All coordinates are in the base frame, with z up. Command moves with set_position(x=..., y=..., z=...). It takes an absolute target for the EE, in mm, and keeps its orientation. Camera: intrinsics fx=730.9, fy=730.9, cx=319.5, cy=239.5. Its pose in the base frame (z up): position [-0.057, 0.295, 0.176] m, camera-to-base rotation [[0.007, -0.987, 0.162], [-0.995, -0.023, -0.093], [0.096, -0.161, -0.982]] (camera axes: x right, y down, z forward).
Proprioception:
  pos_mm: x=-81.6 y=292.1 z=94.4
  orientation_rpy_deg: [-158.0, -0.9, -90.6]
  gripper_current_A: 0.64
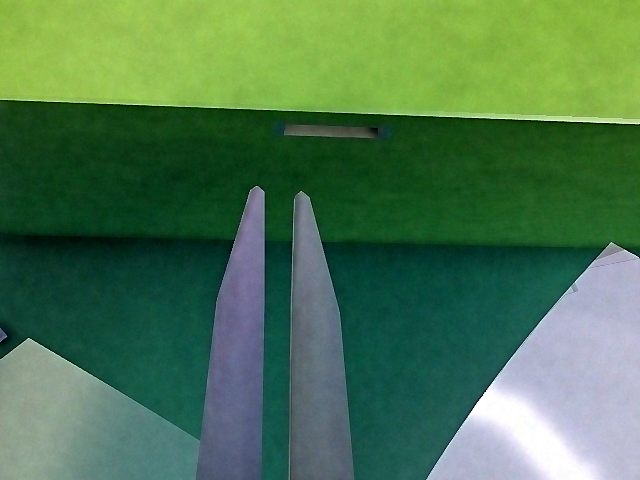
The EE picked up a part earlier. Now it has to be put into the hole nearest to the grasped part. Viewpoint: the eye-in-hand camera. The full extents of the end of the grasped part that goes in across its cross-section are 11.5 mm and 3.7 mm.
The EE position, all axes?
x=-81.6 y=292.1 z=94.4
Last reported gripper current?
0.64 A
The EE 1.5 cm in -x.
set_position(x=-96.6, y=292.1, z=94.4)
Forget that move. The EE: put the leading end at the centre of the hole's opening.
set_position(x=-73.6, y=285.3, z=92.0)
